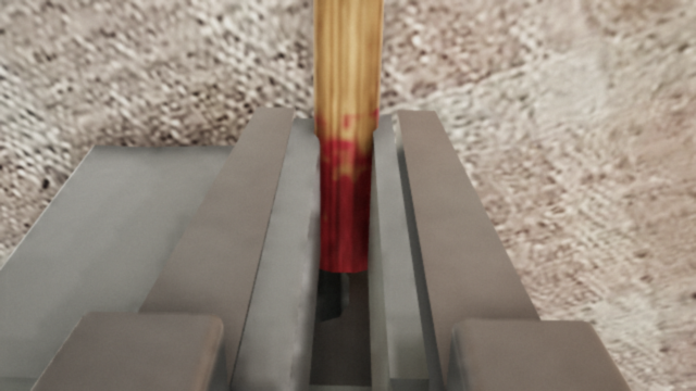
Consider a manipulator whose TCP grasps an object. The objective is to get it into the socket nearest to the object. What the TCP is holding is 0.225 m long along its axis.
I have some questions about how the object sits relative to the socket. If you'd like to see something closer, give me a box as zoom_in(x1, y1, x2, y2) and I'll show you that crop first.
zoom_in(130, 1, 520, 391)
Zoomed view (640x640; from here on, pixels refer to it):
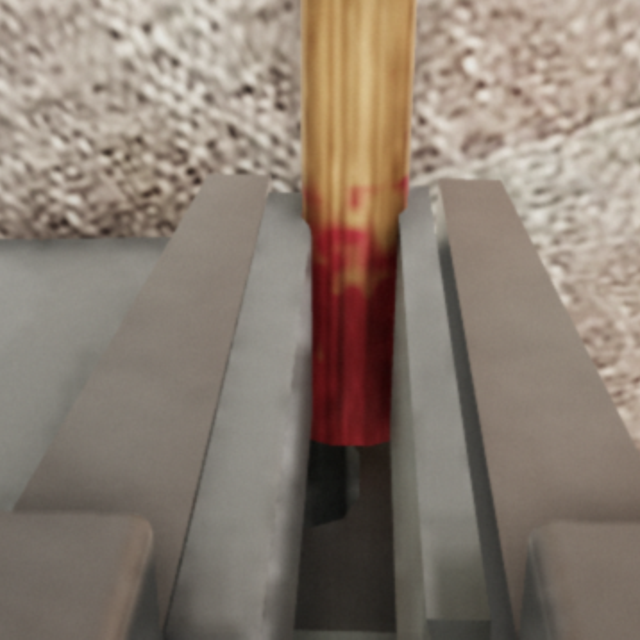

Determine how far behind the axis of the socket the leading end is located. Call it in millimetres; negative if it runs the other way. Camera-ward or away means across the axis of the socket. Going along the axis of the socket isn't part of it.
1.6

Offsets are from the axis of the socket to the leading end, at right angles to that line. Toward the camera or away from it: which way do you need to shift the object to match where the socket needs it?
Toward

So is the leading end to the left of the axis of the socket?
no

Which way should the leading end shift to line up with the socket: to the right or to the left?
left

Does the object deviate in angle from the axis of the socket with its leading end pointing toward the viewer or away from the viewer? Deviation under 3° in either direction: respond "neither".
neither

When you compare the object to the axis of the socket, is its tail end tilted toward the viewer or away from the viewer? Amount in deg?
1.4° toward

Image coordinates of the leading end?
[350, 426]

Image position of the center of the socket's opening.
[279, 473]

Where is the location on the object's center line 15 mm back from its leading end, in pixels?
[354, 238]

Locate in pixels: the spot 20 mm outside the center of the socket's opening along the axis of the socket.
[269, 214]

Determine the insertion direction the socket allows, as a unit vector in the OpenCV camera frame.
[-0.01, 0.85, 0.52]

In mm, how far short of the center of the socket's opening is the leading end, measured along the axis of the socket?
2.8 mm

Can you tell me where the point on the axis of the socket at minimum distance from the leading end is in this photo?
[277, 442]

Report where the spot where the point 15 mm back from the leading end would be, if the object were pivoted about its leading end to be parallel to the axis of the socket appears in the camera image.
[351, 235]

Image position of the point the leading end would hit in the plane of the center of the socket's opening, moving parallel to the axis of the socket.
[350, 457]
